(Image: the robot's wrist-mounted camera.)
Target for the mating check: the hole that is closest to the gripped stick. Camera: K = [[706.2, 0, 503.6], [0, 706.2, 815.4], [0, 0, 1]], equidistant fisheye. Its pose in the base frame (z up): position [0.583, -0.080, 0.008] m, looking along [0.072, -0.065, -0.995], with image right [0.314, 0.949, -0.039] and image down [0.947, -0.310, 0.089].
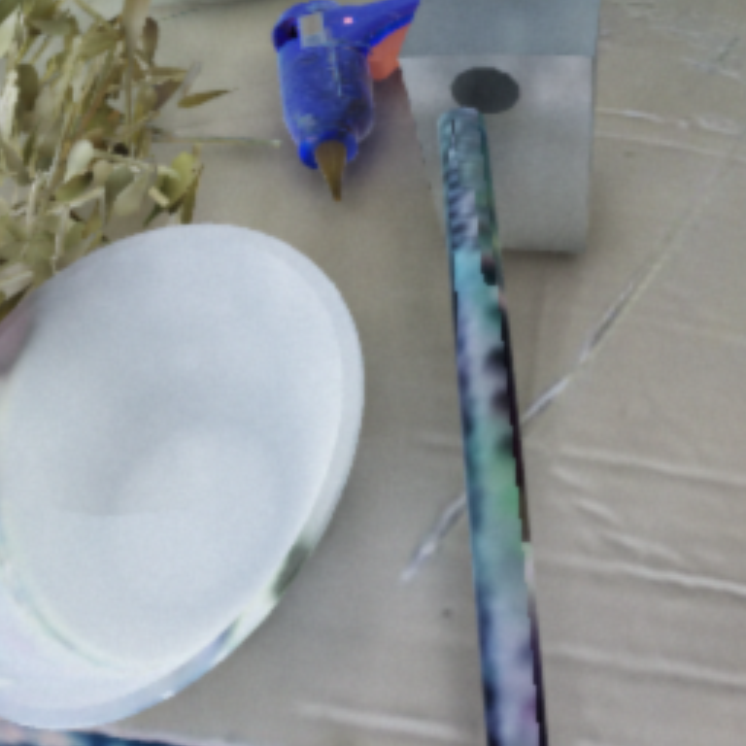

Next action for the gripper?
Swing the gripped stick's tail end 12° left and 3° closer to the camera, pivoting on its leading end. Shift the gripped stick 3.4 mm right and 3.5 mm closer to the camera. Then push it straight in.
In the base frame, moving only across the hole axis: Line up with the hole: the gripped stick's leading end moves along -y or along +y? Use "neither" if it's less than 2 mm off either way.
+y
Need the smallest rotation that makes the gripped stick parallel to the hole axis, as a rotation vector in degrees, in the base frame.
[-2, -5, -11]
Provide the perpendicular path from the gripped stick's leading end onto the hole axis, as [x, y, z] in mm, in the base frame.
[1.7, 3.7, 2.7]
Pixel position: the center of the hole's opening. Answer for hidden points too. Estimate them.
[485, 91]
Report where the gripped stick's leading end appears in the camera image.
[461, 122]
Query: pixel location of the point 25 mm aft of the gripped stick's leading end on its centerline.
[469, 199]
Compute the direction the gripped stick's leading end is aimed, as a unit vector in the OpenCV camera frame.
[-0.08, -0.98, -0.18]
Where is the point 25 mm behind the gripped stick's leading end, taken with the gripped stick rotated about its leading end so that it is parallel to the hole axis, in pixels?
[444, 193]
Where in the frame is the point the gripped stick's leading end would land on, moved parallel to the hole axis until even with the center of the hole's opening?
[467, 99]
